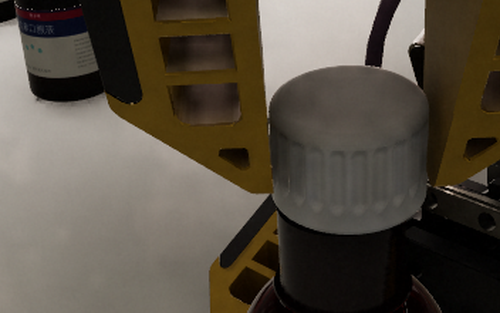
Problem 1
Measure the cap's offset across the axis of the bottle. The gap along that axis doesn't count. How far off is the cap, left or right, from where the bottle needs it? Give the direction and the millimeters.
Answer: 1.6 mm right
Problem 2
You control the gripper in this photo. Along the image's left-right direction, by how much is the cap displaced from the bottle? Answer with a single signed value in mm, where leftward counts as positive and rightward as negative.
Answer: -1.6 mm
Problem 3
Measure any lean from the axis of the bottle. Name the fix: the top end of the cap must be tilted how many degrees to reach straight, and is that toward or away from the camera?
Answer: 5 degrees away from the camera
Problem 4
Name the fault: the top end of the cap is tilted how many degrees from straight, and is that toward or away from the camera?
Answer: 5 degrees toward the camera
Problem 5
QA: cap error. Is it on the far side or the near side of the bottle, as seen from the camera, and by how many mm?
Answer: Near side, 3.1 mm
